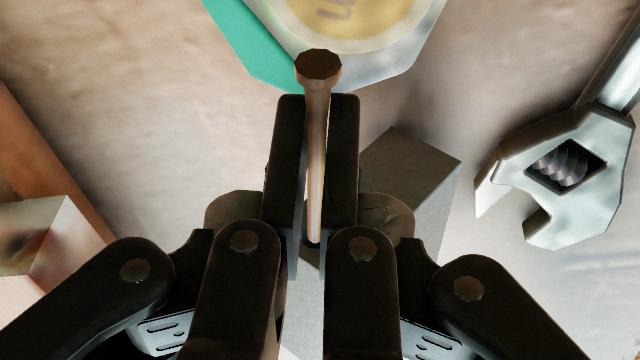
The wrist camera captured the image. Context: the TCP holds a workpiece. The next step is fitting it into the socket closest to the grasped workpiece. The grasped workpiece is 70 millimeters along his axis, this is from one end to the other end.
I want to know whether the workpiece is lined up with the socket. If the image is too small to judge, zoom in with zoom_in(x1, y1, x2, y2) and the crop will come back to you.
zoom_in(240, 140, 370, 270)
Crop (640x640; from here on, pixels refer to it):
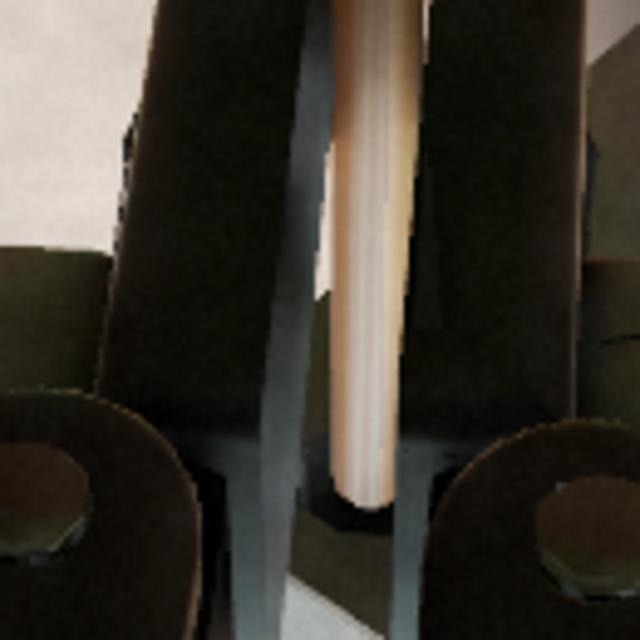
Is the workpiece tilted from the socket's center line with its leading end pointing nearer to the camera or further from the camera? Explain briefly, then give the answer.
If it were straight, the workpiece would be seen about 39° from end-on
It's seen about 32° from end-on
Its back end leans 39 - 32 = 7° nearer to the camera, so its leading end points further from the camera
Answer: further
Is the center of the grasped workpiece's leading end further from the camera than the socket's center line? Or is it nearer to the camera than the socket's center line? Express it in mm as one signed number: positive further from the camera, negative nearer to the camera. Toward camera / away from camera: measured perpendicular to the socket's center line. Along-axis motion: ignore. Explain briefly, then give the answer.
Leading end at [370, 512], socket at [370, 475]
Gap along the axis ≈ 0.6 mm
Pushed straight in, it lands at [369, 518]
Its miss has a component of 43.0 px nearer to the camera
Scale that way ≈ 12.69 px/mm
Offset = 43.0 / 12.69 = 3.4 mm
Answer: -3.4
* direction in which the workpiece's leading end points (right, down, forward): [-0.01, 0.61, 0.79]
